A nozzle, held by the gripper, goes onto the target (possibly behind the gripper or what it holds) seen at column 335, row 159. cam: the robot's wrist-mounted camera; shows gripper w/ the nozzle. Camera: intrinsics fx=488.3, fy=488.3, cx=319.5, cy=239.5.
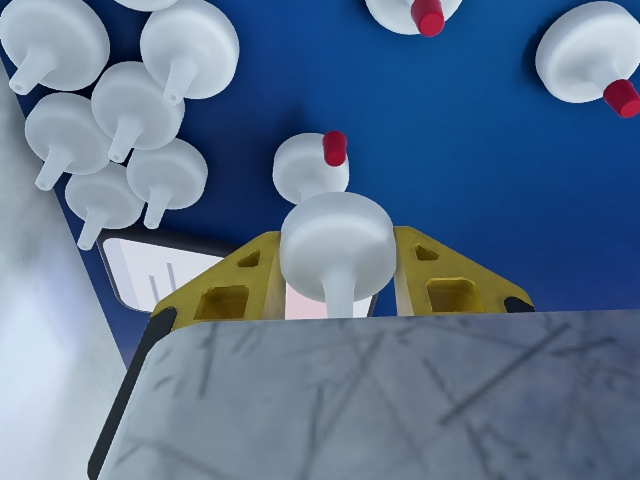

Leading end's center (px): (337, 238)
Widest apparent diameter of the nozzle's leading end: 114 px
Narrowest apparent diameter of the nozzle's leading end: 88 px
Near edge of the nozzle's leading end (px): (335, 190)
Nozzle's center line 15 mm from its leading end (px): (338, 274)
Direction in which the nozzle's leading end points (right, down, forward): [0.00, -0.63, 0.77]
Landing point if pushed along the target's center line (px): (334, 163)
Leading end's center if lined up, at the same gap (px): (337, 234)
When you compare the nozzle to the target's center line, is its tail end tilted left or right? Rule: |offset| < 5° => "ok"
ok
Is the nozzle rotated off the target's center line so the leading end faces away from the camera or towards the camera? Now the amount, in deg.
8° away
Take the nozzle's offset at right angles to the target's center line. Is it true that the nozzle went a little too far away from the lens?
Yes
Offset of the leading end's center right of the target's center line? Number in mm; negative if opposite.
-0.1
